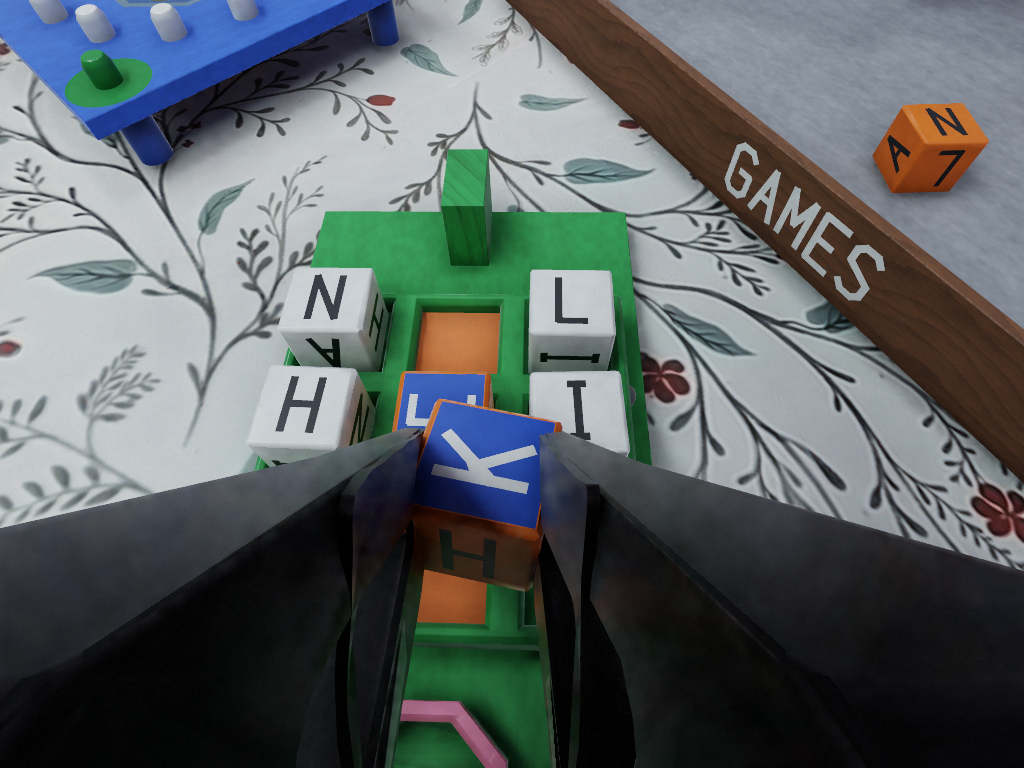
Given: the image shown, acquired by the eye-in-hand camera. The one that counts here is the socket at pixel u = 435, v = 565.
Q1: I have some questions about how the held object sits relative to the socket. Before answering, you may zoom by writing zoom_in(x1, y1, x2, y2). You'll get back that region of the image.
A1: zoom_in(300, 360, 700, 760)
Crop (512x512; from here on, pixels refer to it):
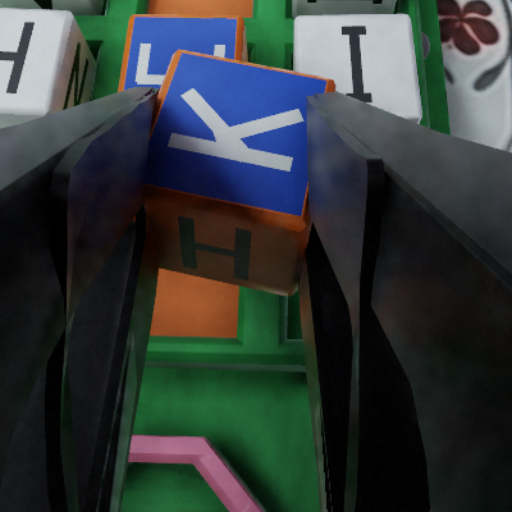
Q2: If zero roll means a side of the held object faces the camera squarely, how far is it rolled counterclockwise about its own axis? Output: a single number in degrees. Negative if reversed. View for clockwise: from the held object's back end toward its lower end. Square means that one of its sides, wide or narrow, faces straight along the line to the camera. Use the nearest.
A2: -12
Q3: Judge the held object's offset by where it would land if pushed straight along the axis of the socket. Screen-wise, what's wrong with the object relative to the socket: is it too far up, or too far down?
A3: It's too far up on the screen.
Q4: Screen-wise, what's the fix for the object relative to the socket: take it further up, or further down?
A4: Take it further down on the screen.
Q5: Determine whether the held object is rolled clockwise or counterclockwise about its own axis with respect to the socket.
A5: clockwise
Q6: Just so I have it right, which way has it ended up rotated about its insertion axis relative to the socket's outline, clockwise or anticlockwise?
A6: Clockwise
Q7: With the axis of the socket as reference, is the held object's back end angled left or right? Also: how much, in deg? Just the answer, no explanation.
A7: 4° right
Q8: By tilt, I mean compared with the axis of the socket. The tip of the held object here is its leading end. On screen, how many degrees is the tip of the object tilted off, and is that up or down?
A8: 10°, down
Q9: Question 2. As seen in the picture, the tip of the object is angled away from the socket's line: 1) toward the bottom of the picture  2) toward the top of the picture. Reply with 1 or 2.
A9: 1
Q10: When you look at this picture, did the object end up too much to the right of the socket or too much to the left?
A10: right
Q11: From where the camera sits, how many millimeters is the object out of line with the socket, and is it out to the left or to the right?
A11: 12 mm, to the right
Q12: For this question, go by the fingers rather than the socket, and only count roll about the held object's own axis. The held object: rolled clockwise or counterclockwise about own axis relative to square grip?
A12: clockwise
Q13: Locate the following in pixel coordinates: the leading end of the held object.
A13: [234, 210]
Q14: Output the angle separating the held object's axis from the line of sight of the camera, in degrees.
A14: 26
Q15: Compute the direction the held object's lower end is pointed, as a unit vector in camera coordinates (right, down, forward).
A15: [-0.05, 0.65, 0.76]
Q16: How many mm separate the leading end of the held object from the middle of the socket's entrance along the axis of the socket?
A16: 26 mm
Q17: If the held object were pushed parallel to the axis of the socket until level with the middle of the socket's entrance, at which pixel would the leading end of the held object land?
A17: [244, 257]
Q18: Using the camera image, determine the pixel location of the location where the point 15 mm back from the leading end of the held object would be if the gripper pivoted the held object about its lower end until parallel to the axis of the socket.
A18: [225, 171]
